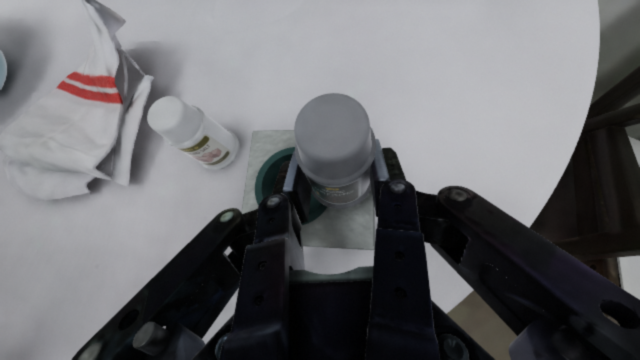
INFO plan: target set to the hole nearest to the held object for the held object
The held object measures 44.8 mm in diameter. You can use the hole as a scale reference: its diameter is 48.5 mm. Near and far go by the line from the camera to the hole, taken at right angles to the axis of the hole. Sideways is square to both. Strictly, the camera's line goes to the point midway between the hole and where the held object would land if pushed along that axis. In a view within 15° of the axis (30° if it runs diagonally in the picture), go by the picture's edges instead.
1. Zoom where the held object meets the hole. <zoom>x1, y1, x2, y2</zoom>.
<zoom>130, 60, 390, 320</zoom>
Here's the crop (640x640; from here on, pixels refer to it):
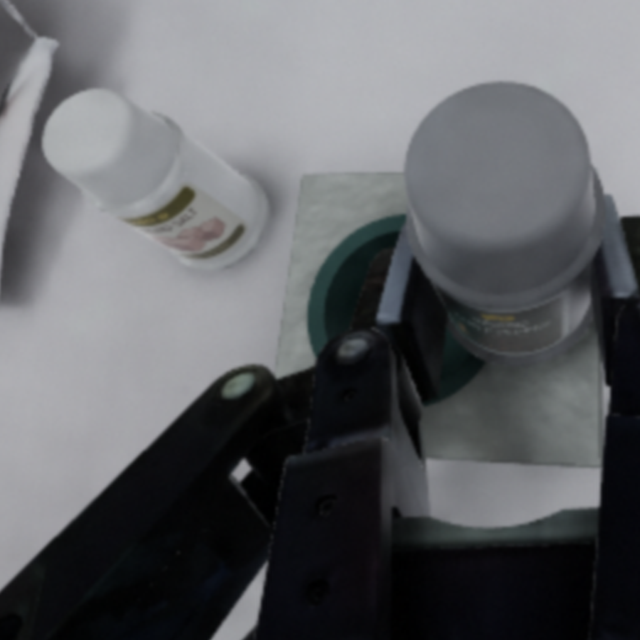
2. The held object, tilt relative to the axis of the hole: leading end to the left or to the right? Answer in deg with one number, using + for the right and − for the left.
0
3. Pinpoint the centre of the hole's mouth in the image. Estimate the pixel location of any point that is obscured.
[402, 307]
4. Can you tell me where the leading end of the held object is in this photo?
[517, 286]
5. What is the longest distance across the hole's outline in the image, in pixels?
166
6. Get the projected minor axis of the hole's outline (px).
155
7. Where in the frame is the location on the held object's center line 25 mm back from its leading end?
[511, 255]
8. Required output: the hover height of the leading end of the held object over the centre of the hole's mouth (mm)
5.8
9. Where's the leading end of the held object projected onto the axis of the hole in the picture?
[397, 302]
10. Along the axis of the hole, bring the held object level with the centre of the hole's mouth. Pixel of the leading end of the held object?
[517, 292]
